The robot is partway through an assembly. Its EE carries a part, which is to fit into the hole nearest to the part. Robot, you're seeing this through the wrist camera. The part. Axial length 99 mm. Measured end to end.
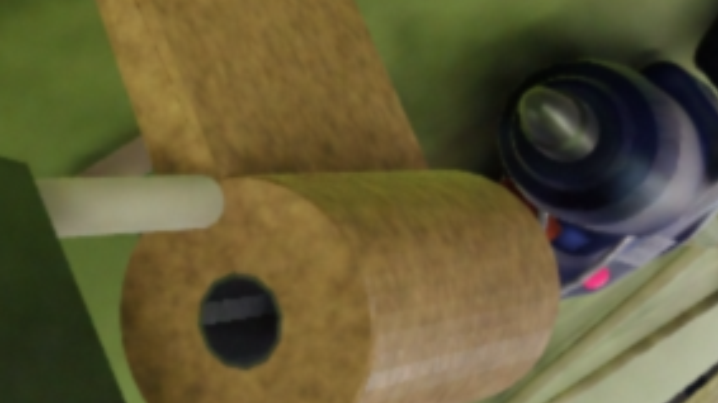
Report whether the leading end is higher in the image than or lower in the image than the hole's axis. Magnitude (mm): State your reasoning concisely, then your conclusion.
Leading end at (206, 201), hole at (239, 321)
Gap along the axis ≈ 1.7 mm
Pushed straight in, it lands at (217, 200)
Its miss has a component of 122.1 px toward the top of the picture
Scale that way ≈ 12.38 px/mm
Offset = 122.1 / 12.38 = 9.9 mm
=> 9.9 mm higher
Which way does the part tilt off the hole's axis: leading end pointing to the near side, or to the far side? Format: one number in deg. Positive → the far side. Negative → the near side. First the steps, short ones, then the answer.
If it were straight, the part would be seen about 30° from end-on
It's seen about 36° from end-on
Its tail end leans 36 - 30 = 6° to the far side, so its leading end points to the near side
=> -6
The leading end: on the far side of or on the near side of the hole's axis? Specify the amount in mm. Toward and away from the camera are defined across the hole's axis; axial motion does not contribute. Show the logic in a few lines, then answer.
Leading end at (206, 201), hole at (239, 321)
Gap along the axis ≈ 1.7 mm
Pushed straight in, it lands at (217, 200)
Its miss has a component of 9.1 px to the far side
Scale that way ≈ 10.74 px/mm
Offset = 9.1 / 10.74 = 0.8 mm
=> 0.8 mm to the far side
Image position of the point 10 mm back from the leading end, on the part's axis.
(129, 204)
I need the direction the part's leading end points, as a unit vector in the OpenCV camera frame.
[0.62, 0.00, 0.78]
